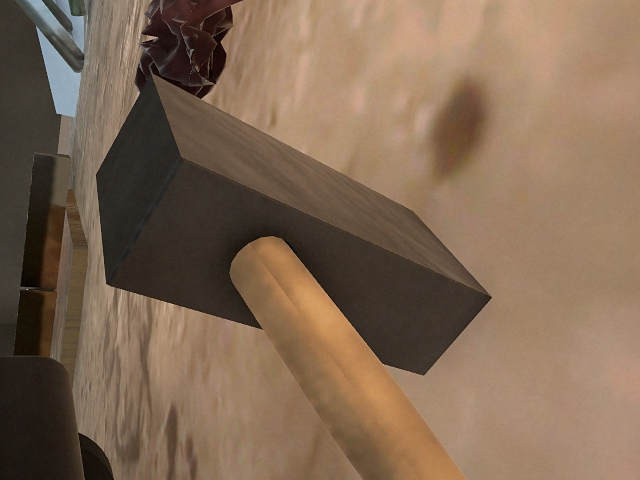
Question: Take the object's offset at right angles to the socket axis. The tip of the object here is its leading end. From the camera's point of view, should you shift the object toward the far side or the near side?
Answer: The far side
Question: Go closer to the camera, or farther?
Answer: Farther.
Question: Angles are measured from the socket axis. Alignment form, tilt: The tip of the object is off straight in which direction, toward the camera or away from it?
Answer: The tip is off straight by 8.9° toward the camera.
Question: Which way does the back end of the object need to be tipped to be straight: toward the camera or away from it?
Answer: The back end needs to be tipped toward the camera.
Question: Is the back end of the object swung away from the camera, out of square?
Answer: Yes
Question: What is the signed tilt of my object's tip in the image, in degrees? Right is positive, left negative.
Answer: -8.4°
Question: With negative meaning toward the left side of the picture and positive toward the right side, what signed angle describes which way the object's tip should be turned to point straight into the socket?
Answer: +8.4°
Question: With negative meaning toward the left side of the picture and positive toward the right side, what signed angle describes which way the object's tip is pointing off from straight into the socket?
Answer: -8.4°
